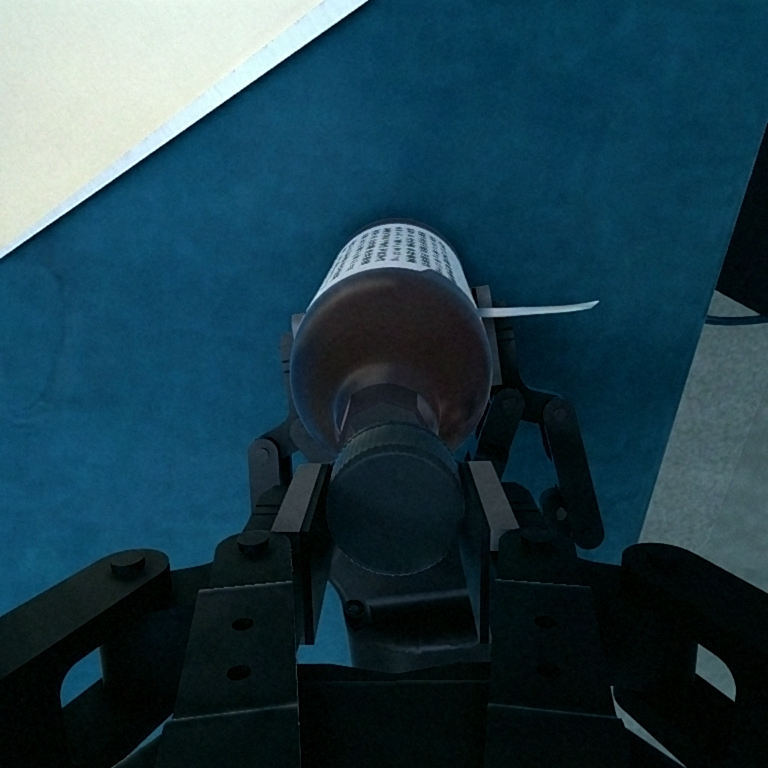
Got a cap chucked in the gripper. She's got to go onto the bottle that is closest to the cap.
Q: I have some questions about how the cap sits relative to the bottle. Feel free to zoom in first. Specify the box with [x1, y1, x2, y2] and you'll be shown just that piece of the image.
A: [230, 330, 490, 590]
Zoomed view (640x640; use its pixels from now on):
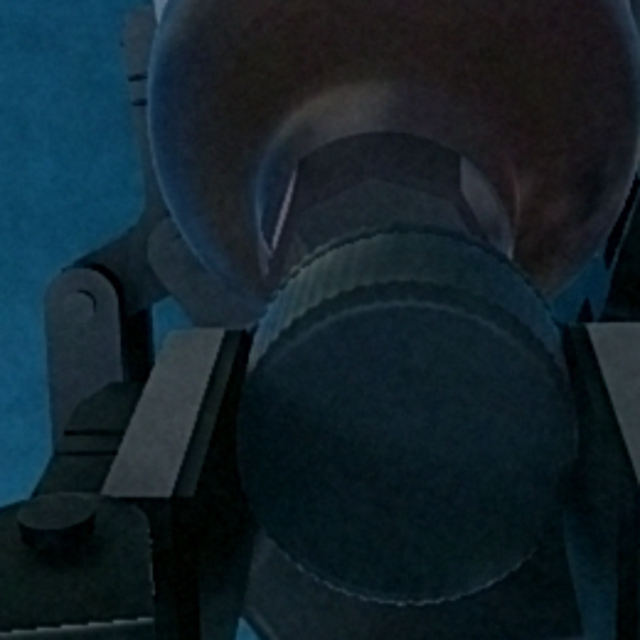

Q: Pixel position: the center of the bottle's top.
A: [384, 274]

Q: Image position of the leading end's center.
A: [408, 371]

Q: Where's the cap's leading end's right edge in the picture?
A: [565, 378]

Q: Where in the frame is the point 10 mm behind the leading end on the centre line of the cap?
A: [407, 411]

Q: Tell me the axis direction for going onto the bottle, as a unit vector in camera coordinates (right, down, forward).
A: [0.03, -0.35, 0.94]

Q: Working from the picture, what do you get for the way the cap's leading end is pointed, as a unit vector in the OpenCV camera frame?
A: [0.02, -0.22, 0.97]

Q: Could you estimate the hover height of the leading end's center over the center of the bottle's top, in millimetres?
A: 14.6

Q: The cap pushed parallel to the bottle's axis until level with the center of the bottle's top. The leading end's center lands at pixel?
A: [410, 302]

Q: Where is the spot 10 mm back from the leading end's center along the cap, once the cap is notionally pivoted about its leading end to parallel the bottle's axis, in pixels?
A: [406, 425]

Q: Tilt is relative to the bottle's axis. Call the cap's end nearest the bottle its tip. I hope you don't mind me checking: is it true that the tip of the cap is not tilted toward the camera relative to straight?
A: Yes

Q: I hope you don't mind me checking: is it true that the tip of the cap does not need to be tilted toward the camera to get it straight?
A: No

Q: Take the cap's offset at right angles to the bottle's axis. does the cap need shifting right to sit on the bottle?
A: no

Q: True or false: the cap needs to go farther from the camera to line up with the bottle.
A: False

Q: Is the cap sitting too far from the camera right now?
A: Yes
